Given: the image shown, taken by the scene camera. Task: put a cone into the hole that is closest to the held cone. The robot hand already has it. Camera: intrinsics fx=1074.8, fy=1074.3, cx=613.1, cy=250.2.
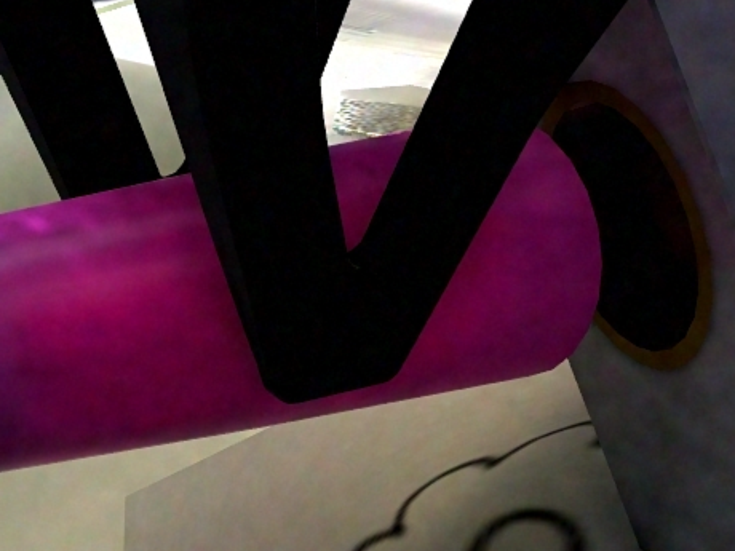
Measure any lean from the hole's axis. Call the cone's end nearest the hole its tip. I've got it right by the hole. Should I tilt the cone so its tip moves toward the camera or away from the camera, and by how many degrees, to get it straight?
Tip toward the camera, 20°
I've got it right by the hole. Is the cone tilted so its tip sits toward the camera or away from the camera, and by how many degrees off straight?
Tip away from the camera, 20°
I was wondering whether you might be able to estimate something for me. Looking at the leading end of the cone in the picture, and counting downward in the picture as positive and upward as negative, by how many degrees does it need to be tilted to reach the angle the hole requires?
-6°
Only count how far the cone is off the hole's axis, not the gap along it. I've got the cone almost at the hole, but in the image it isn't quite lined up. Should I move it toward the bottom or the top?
bottom
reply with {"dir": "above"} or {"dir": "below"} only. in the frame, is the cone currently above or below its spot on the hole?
{"dir": "above"}
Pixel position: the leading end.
[503, 246]
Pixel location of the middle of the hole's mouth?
[616, 228]
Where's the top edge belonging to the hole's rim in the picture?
[572, 105]
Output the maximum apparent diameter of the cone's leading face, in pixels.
265 px
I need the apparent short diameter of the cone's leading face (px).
179 px
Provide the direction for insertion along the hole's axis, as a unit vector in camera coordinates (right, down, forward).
[0.82, -0.31, 0.47]
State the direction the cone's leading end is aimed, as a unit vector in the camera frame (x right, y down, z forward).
[0.66, -0.14, 0.74]
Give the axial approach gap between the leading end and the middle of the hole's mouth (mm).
18.0 mm
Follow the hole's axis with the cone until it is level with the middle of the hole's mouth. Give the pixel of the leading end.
[610, 208]
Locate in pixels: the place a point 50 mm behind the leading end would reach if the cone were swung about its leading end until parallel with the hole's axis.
[128, 380]
